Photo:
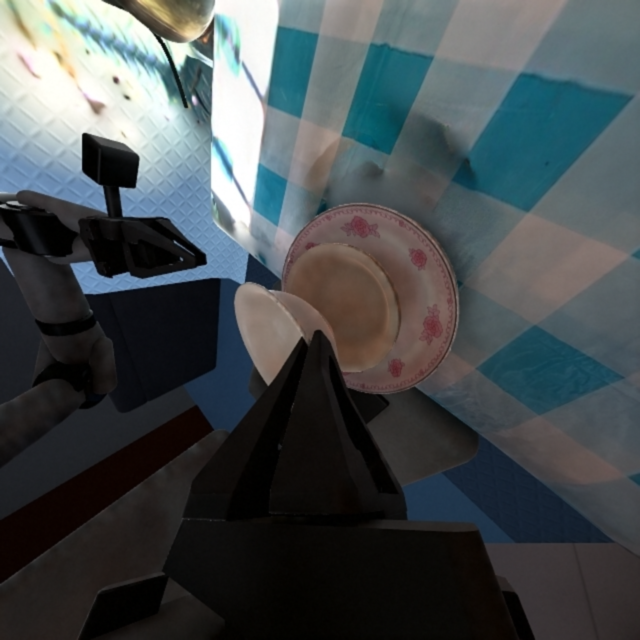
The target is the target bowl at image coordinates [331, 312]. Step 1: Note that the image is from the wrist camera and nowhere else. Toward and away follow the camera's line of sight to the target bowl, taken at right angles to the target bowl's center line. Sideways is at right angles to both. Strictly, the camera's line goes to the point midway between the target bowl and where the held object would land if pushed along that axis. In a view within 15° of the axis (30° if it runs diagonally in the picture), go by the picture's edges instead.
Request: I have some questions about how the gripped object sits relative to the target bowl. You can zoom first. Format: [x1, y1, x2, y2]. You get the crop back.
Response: [180, 180, 430, 430]
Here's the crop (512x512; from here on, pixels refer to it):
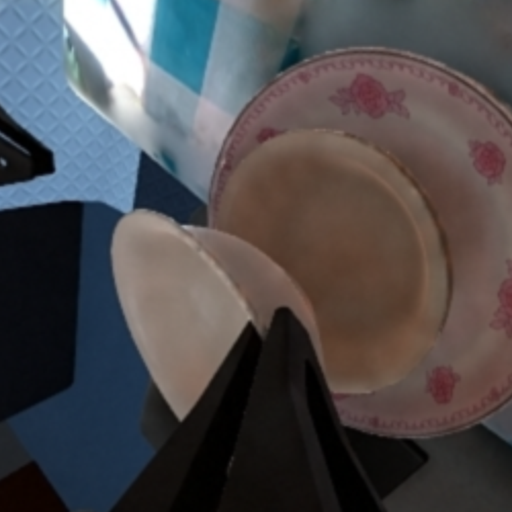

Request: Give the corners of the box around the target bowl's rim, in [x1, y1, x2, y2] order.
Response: [222, 139, 436, 384]

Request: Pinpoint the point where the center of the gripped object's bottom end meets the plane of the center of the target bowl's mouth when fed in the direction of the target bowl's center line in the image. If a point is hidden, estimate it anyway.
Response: (296, 300)

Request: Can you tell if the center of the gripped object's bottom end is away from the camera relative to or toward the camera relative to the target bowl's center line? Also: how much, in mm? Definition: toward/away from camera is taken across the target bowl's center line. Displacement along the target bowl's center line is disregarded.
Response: away, 15.6 mm

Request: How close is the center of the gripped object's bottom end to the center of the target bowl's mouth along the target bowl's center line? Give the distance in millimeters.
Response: 14.1 mm

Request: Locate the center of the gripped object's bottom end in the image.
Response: (276, 312)

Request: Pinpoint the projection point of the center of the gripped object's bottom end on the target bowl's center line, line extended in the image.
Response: (290, 281)

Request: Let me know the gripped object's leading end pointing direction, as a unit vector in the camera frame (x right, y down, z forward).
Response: [0.71, -0.40, 0.58]

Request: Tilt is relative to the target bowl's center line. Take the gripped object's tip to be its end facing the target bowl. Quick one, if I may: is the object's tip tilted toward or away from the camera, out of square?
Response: Toward

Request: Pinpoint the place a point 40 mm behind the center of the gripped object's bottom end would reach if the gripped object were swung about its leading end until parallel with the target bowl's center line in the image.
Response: (206, 352)

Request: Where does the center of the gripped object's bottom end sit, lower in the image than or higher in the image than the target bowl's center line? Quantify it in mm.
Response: lower, 8.2 mm

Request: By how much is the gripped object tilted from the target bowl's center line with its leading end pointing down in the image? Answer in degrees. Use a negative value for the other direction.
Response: -1

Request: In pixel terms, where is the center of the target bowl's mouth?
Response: (310, 271)

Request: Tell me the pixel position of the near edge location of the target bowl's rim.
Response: (417, 210)
